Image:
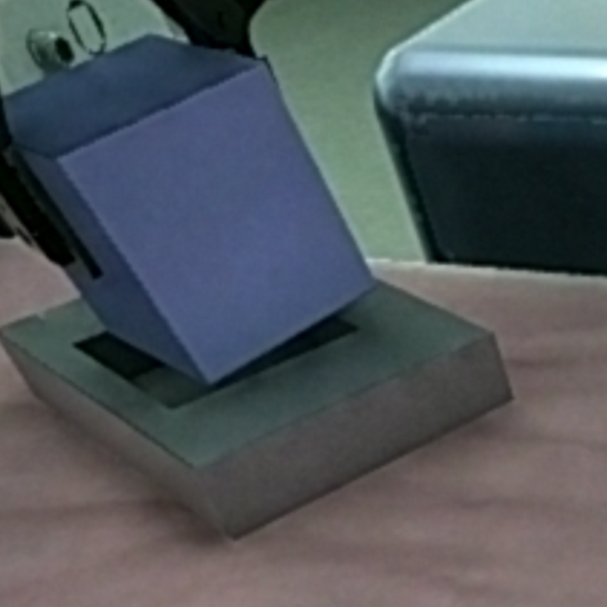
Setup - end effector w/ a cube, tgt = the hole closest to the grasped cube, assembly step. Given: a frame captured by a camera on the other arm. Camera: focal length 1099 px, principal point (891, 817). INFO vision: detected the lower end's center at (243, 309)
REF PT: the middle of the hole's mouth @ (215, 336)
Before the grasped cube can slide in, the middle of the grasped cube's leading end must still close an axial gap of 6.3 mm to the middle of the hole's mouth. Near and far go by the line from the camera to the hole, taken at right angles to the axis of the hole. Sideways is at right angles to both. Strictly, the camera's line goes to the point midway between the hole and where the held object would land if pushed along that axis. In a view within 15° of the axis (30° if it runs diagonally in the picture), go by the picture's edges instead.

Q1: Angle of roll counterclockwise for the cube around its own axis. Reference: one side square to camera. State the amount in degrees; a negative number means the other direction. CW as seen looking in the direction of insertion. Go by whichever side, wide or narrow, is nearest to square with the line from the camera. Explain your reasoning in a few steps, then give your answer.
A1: Across its lower end, its midline runs from (156, 359) to (324, 264)
Square to the camera, that would run from (146, 349) to (335, 272)
So it's rolled about 17° counterclockwise
Answer: 17
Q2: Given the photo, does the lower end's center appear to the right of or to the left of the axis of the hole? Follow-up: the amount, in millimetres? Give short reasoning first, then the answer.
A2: Lower end at (243, 309), hole at (215, 336)
Gap along the axis ≈ 6.3 mm
Pushed straight in, it lands at (251, 328)
Its miss has a component of 36.6 px right
Scale that way ≈ 3.12 px/mm
Offset = 36.6 / 3.12 = 11.7 mm
Answer: Right, 11.7 mm
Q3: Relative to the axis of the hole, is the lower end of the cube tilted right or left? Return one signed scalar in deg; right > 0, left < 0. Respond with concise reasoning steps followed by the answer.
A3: Lower end at (243, 309)
50 mm back along its center line: (145, 153)
If it were straight, that would be at (165, 147)
The difference has a component of 21.0 px left
At about 3.55 px/mm, that's 21.0 / 3.55 = 5.9 mm
Its top leans asin(5.9 / 50) = 7° that way, so its lower end points right
Answer: 7
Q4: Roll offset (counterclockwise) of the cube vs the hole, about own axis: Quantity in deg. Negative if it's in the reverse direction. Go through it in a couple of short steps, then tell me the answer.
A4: Across its lower end, its midline runs from (156, 359) to (324, 264)
Matched to the hole, that would run from (155, 358) to (324, 264)
So it's rolled about 1° counterclockwise
Answer: 1
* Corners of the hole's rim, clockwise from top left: (70, 344), (253, 274), (361, 328), (171, 410)
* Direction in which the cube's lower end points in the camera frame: [0.13, 0.59, 0.79]
